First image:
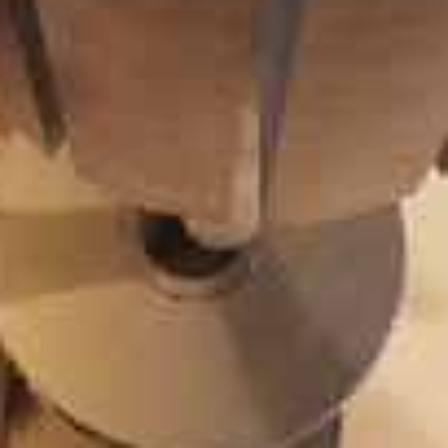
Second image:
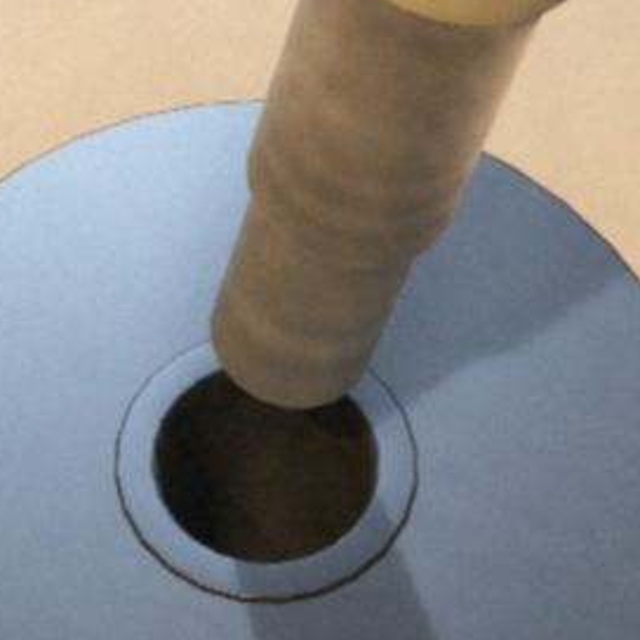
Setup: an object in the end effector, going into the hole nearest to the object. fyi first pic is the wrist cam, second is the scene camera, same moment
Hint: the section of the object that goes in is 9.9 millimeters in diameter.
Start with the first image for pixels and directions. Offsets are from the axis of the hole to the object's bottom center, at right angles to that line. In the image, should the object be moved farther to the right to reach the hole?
No

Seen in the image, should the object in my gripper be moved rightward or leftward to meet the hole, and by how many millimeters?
Leftward, 3.3 mm

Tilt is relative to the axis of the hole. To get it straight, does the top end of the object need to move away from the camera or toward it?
Away

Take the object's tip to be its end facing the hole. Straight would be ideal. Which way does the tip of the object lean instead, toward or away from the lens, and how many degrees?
Away from the lens, 10.8°

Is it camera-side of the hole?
Yes.

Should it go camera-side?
No.

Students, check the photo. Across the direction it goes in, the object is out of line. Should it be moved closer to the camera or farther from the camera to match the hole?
Farther
